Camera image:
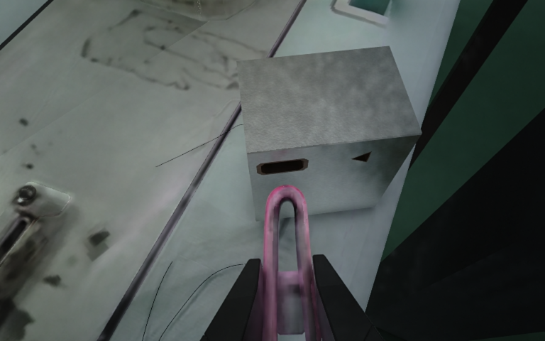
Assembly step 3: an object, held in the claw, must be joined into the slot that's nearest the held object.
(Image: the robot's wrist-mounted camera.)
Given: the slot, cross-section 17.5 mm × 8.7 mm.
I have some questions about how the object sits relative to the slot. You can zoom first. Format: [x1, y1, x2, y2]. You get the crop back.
[220, 131, 430, 341]
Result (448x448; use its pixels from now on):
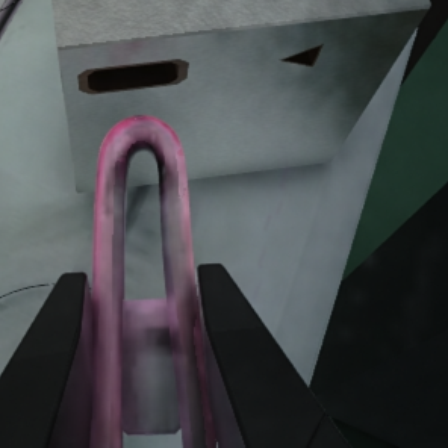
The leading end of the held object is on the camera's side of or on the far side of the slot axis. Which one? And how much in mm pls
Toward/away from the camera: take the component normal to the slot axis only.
1.6 mm to the far side
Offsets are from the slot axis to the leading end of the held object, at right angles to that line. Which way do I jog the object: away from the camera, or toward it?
toward
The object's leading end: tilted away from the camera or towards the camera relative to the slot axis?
away
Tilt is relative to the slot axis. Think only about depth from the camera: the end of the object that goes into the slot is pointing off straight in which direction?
Away from the camera
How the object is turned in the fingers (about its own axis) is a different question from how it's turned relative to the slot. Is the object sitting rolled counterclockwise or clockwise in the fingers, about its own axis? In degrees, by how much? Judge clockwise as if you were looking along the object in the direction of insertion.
1° counterclockwise
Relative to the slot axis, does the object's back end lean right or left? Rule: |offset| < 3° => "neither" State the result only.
left
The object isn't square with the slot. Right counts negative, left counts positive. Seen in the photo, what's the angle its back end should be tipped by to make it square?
-6°
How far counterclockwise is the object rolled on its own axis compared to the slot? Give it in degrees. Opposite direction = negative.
5
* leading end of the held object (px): (140, 121)
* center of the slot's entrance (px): (133, 77)
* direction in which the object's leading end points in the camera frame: [-0.02, -0.86, 0.51]
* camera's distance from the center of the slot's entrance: 15.2 cm
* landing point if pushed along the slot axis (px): (133, 81)
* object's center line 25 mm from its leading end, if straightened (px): (161, 250)
